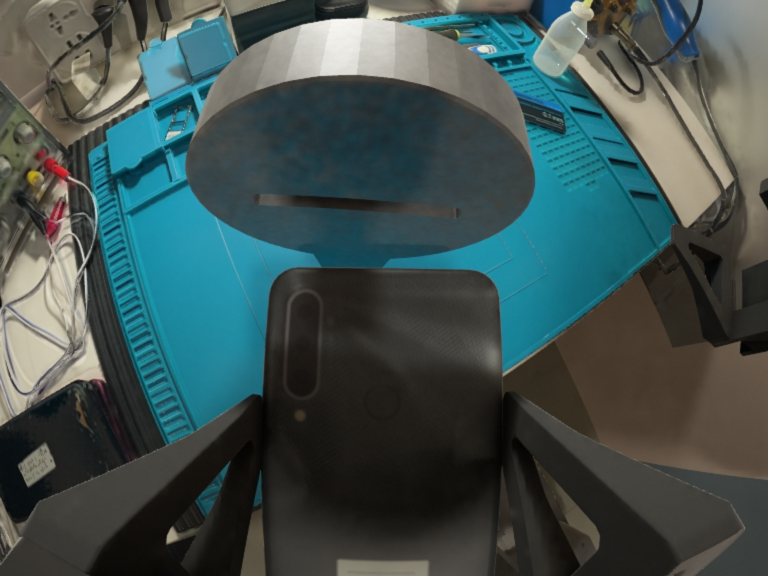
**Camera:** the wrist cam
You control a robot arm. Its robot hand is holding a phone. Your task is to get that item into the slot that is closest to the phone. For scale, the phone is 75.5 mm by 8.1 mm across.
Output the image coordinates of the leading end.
[384, 269]

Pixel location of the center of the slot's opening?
[358, 204]

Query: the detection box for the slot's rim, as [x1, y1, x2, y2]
[251, 193, 464, 219]

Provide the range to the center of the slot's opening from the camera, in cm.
13.2 cm

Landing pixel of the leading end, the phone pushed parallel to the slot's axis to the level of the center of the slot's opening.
[386, 202]

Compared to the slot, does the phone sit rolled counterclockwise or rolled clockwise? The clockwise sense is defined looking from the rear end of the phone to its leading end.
counterclockwise

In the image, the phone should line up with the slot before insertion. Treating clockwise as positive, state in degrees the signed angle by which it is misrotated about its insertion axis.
-6.9°

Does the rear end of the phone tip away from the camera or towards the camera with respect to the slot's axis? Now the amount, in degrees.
towards, 1.0 degrees

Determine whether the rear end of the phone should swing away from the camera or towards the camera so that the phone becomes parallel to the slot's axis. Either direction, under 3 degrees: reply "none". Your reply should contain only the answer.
none

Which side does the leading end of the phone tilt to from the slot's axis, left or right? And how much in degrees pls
left, 0.8 degrees
